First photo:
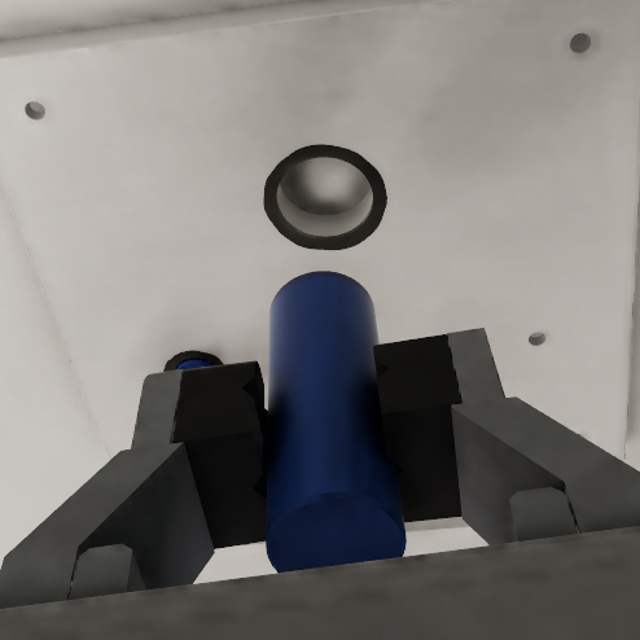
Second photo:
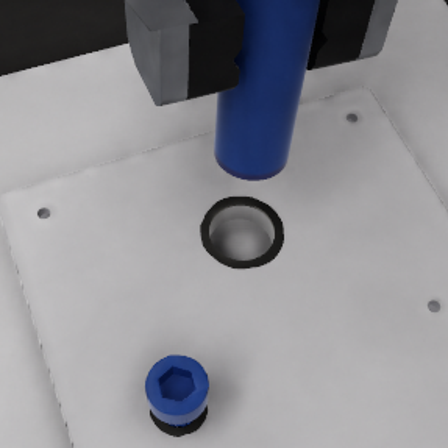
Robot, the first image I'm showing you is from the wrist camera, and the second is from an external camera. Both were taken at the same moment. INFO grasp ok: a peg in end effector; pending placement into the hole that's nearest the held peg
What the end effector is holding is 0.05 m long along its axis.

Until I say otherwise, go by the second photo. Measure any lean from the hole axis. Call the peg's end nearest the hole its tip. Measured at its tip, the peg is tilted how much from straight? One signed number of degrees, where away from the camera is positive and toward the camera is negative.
-6°
